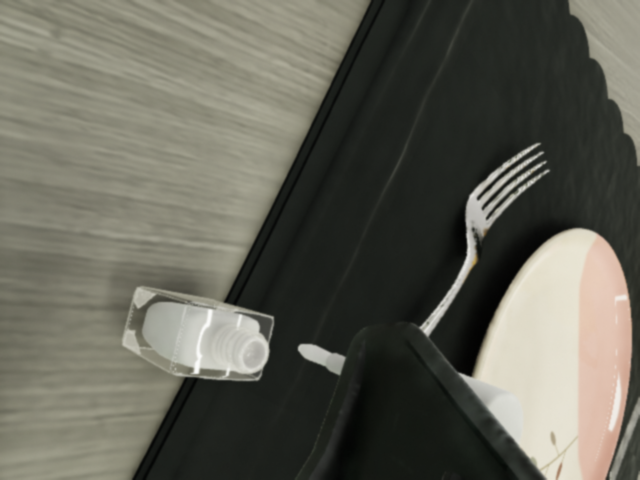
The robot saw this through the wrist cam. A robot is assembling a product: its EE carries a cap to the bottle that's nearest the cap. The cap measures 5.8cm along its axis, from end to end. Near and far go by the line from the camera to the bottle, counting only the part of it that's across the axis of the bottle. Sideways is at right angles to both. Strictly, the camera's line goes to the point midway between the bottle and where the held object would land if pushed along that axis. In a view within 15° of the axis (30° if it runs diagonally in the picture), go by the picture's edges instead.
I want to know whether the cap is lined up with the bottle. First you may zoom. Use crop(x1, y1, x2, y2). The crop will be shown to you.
crop(180, 260, 360, 440)
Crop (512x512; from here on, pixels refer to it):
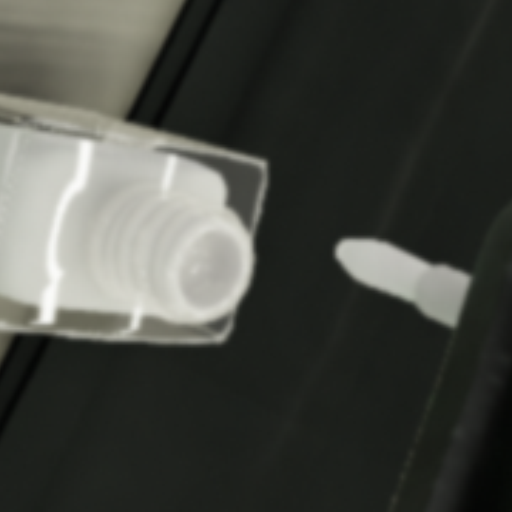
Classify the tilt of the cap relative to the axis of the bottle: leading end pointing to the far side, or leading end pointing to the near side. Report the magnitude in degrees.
3 degrees to the far side
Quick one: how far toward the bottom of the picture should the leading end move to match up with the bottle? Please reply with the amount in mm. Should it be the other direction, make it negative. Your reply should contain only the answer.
6
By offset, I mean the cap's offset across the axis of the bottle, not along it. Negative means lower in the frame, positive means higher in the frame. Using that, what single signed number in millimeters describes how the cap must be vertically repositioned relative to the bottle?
-6 mm
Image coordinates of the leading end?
(346, 250)
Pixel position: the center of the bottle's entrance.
(212, 269)
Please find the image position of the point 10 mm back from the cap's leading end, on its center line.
(419, 282)
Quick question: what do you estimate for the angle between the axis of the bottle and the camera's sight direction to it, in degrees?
40
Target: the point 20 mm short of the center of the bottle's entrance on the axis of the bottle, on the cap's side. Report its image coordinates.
(353, 326)
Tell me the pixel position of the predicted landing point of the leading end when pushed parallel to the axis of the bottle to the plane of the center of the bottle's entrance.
(236, 211)
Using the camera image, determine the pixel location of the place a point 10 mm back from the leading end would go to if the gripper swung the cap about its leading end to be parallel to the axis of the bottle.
(425, 278)
